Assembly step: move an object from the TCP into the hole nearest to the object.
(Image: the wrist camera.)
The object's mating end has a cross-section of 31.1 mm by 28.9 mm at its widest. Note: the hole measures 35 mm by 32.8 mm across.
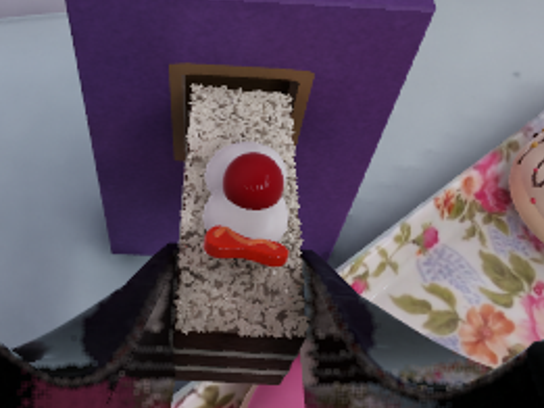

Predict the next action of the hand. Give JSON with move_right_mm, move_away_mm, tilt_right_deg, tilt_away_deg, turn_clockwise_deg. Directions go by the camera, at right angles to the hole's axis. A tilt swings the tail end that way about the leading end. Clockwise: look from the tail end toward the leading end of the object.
{"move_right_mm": 0.5, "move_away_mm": -0.1, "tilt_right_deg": 0, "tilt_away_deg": 1, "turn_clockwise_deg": -3}
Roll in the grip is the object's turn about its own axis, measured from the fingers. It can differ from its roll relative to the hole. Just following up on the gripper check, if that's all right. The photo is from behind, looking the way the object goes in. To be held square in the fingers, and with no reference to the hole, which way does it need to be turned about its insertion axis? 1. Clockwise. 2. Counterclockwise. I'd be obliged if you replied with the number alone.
2
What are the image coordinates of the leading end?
[234, 123]
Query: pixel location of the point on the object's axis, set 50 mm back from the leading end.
[234, 271]
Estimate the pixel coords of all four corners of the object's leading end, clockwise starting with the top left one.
[190, 80], [292, 89], [272, 159], [183, 152]
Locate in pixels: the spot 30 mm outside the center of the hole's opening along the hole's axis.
[236, 201]
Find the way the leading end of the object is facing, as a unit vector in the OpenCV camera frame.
[0.01, -0.78, 0.62]
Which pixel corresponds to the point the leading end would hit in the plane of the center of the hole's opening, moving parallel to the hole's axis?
[234, 119]
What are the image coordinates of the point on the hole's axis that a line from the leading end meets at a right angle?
[236, 122]
